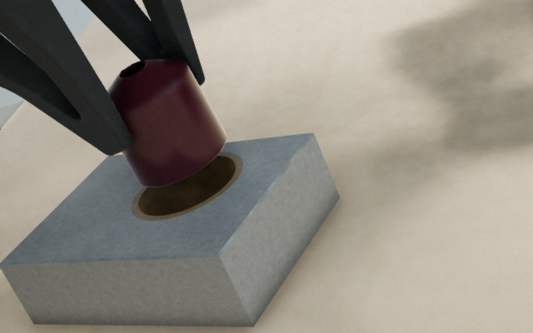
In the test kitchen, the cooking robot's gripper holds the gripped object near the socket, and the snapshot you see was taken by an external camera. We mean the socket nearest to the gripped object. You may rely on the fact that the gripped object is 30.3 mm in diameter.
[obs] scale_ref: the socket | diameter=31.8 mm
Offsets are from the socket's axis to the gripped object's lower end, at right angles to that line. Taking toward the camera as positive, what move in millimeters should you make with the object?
6.9 mm

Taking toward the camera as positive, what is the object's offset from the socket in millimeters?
-6.9 mm

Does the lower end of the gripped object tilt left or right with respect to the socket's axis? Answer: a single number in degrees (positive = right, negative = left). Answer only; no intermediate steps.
4

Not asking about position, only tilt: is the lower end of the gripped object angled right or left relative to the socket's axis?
Right

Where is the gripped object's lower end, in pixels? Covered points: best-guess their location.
x=182, y=156

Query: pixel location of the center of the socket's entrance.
x=186, y=184

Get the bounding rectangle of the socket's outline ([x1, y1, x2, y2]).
[138, 155, 235, 215]

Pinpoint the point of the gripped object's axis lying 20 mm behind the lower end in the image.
x=151, y=102

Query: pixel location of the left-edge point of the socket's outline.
x=138, y=207

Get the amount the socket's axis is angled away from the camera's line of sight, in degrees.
66

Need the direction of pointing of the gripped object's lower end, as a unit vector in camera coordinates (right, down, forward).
[0.41, 0.79, 0.45]

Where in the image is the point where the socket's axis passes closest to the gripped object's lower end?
x=178, y=168

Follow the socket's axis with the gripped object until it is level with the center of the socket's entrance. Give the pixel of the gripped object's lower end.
x=189, y=173

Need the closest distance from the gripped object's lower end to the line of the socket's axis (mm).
7.3
